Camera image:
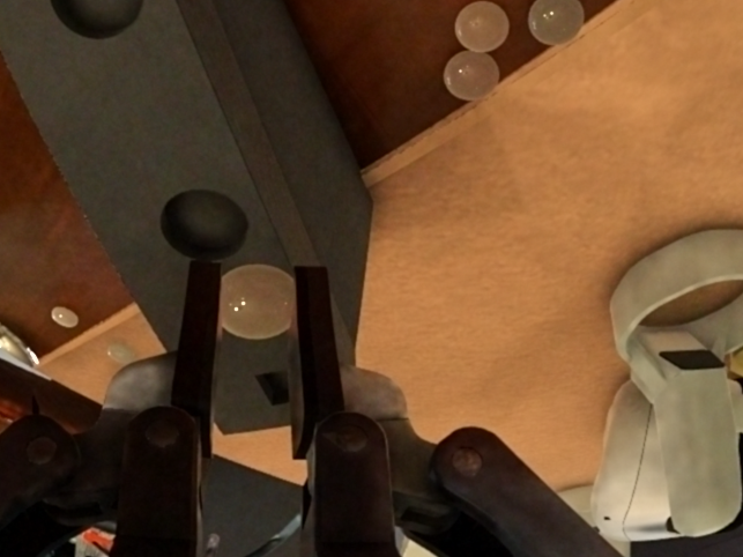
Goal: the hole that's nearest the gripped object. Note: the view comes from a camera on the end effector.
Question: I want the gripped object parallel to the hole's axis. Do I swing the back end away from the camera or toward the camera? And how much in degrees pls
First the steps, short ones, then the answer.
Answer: Leading end at (256, 290)
10 mm back along its center line: (255, 321)
If it were straight, that would be at (252, 320)
The difference has a component of 0.1 px away from the camera
At about 3.36 px/mm, that's 0.1 / 3.36 = 0.0 mm
Its back end leans asin(0.0 / 10) = 0° that way
So: 0 degrees
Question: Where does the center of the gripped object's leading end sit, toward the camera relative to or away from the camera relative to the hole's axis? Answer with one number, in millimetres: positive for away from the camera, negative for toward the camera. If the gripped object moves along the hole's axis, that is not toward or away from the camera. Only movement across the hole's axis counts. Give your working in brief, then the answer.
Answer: Leading end at (256, 290), hole at (203, 226)
Gap along the axis ≈ 19.8 mm
Pushed straight in, it lands at (263, 239)
Its miss has a component of 0.2 px away from the camera
Scale that way ≈ 3.2 px/mm
Offset = 0.2 / 3.2 = 0.1 mm
So: 0.1
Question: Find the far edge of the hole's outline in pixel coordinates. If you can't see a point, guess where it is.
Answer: (197, 260)
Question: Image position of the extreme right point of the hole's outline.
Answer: (248, 236)
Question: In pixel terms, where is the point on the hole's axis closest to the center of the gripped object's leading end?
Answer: (189, 276)
